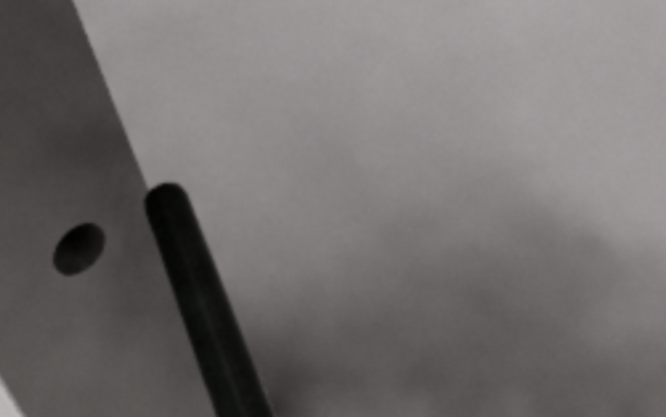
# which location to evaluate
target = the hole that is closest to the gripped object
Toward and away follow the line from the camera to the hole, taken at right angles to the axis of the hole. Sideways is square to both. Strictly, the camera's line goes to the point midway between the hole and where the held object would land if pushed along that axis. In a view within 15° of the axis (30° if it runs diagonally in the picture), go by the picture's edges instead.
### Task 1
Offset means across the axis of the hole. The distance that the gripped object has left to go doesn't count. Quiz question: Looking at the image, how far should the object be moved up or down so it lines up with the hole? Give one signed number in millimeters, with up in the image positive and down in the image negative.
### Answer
-8 mm
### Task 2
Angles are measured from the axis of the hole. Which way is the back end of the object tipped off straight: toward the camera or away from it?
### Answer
The back end is tipped toward the camera.
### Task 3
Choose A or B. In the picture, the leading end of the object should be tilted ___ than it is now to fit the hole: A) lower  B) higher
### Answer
A
